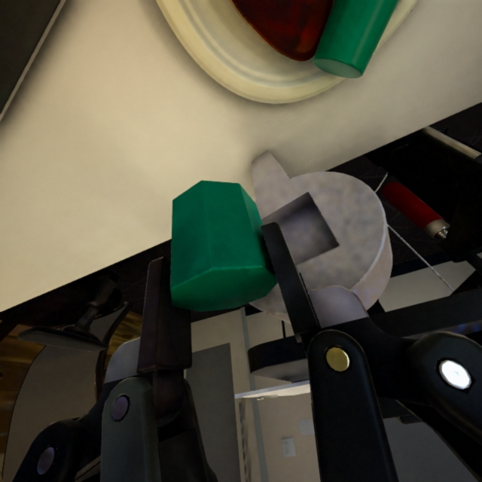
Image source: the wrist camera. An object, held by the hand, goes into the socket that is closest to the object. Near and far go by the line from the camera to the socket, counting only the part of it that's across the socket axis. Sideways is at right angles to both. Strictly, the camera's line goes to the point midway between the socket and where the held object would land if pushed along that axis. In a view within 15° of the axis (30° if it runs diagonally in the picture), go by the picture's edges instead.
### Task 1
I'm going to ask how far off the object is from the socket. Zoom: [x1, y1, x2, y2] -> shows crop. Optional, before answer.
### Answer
[150, 90, 440, 380]
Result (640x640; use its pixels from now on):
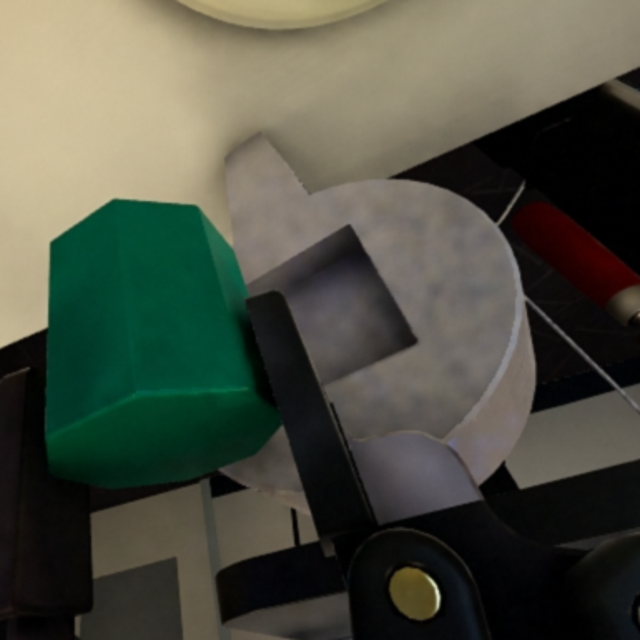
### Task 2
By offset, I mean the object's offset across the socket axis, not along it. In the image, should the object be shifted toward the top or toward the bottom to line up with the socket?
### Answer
Toward the top
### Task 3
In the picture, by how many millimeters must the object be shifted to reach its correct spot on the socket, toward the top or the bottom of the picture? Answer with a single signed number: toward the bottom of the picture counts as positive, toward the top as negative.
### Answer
-28.4 mm
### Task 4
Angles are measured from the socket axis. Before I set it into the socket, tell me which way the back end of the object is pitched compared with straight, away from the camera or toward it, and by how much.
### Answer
Toward the camera by 8°
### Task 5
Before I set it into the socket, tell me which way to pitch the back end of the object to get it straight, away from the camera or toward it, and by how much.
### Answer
Away from the camera by 8°
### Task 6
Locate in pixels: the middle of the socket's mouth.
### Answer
(305, 314)
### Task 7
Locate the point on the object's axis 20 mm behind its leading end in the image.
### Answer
(150, 345)
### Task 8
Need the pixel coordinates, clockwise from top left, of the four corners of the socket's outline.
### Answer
(228, 294), (349, 223), (419, 343), (256, 416)
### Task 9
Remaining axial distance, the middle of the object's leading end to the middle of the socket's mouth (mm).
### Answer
17.9 mm
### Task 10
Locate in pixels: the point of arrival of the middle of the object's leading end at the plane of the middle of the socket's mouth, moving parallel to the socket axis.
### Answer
(245, 409)
